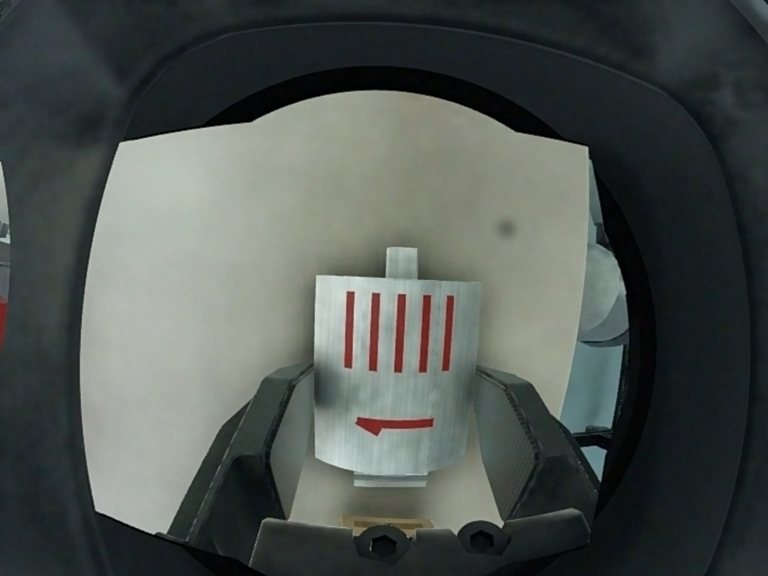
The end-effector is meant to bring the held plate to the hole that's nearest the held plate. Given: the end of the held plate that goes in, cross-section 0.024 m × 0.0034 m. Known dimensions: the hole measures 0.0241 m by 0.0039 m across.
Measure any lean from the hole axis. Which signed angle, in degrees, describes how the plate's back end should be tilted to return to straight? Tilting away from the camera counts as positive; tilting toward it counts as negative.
+7.8°

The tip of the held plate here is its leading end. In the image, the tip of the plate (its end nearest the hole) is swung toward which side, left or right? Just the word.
right

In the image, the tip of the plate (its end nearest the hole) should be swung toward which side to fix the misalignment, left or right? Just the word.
left

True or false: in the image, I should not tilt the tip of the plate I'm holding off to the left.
False

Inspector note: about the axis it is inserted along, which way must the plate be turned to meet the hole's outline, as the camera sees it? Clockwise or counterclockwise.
counterclockwise

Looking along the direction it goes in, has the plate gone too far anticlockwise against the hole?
No

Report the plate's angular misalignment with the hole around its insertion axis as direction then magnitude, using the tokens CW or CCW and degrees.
CW 4.2

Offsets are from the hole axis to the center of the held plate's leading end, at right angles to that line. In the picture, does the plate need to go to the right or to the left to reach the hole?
It needs to go to the right.

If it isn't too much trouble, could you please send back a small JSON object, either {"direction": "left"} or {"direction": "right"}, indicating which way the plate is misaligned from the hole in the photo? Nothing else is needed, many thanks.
{"direction": "left"}
